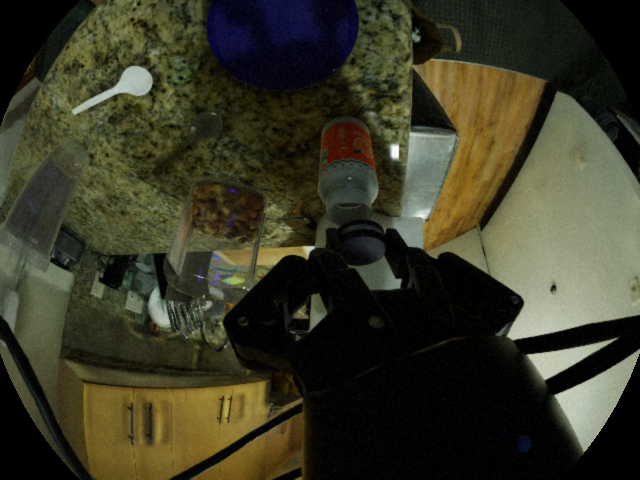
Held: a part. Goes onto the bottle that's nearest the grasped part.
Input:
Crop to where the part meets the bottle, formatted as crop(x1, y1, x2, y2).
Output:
crop(300, 170, 410, 280)
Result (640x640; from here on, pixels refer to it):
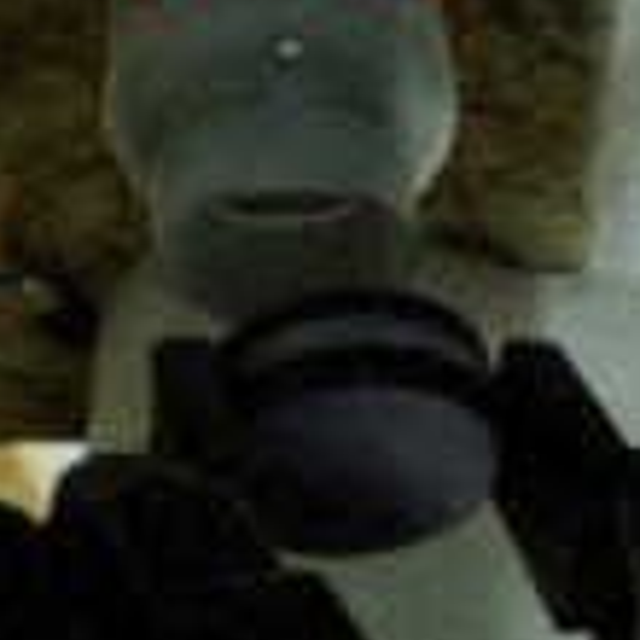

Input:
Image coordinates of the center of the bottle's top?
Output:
(285, 261)

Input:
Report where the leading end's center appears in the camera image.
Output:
(344, 389)

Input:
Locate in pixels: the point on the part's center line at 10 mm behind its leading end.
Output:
(352, 448)

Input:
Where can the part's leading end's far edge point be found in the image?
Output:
(346, 477)

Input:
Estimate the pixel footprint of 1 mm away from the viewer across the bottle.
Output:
4.3

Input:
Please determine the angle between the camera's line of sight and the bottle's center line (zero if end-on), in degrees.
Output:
56

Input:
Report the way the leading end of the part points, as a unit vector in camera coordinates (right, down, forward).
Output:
[0.01, -0.77, 0.64]

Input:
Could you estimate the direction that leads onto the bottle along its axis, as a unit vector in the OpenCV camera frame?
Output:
[0.04, -0.88, 0.47]

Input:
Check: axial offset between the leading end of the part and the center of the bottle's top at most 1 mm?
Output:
no

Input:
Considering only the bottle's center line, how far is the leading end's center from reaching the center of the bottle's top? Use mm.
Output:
14 mm

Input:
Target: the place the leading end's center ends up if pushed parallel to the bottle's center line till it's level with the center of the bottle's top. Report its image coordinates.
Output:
(340, 299)

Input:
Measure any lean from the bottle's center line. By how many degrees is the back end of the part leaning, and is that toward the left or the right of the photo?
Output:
4°, toward the right.

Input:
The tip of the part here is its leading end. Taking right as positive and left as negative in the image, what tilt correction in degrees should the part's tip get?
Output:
4°

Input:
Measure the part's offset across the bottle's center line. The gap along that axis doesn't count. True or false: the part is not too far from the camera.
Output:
False

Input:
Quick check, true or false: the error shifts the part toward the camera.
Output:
False

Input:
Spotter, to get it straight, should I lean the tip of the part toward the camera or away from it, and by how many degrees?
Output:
Toward the camera, 11°

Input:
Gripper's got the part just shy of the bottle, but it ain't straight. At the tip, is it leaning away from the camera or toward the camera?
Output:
Away
